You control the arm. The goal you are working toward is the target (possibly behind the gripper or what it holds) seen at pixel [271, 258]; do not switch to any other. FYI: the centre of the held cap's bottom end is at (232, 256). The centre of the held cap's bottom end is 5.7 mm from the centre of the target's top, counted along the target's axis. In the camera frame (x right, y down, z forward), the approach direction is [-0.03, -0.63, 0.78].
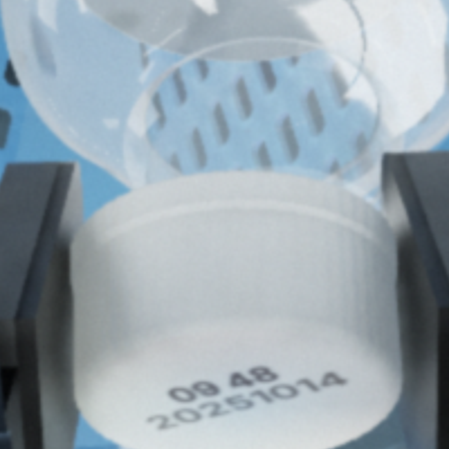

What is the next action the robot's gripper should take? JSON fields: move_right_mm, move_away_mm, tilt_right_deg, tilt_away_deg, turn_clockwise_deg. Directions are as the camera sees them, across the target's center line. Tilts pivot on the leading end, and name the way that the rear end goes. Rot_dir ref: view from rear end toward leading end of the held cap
{"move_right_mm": 3.7, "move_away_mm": 6.5, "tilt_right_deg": 1, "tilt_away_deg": -15, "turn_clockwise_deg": 0}
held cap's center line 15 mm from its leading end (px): (239, 406)
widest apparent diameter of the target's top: 252 px
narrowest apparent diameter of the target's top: 176 px
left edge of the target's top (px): (144, 265)
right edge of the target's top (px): (399, 250)
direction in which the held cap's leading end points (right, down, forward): [-0.03, -0.81, 0.59]
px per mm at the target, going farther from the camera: 7.1
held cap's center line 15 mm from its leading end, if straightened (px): (238, 382)
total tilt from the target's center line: 15°
